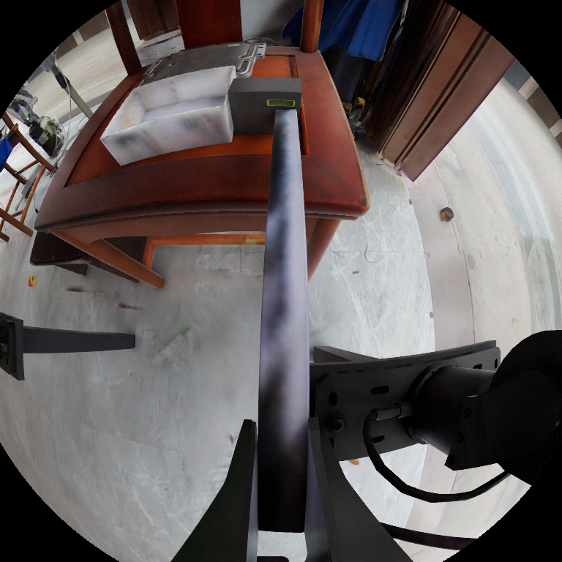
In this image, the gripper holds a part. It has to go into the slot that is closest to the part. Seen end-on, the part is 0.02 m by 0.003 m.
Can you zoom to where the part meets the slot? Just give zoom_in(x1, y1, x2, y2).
zoom_in(230, 70, 330, 170)
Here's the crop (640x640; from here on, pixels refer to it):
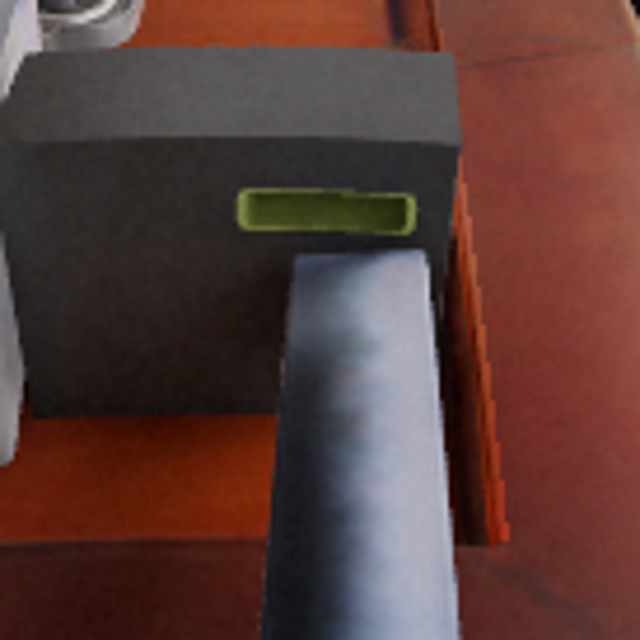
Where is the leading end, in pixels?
(359, 261)
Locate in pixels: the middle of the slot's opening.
(326, 210)
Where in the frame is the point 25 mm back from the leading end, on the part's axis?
(359, 327)
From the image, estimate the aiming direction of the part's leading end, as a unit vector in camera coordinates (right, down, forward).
[0.02, -0.92, 0.40]
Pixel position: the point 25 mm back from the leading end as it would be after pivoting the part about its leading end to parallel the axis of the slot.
(357, 355)
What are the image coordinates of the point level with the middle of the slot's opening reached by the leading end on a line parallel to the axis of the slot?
(359, 256)
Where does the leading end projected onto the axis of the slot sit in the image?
(326, 215)
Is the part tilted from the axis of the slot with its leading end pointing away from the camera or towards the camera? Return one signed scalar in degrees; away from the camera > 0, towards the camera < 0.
11
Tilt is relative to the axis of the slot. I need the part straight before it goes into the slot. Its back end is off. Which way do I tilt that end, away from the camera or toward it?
Away from the camera.
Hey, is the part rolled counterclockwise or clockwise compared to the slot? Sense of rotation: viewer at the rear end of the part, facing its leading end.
Counterclockwise
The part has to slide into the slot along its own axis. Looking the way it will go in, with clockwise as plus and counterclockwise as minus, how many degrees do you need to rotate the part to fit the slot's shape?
+6°
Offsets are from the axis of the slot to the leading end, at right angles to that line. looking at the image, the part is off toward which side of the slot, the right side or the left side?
the right side
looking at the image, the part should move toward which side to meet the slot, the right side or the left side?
the left side
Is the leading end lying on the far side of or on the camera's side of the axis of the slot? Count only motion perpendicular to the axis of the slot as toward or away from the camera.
Far side
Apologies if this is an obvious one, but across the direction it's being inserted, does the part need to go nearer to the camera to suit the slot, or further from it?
nearer
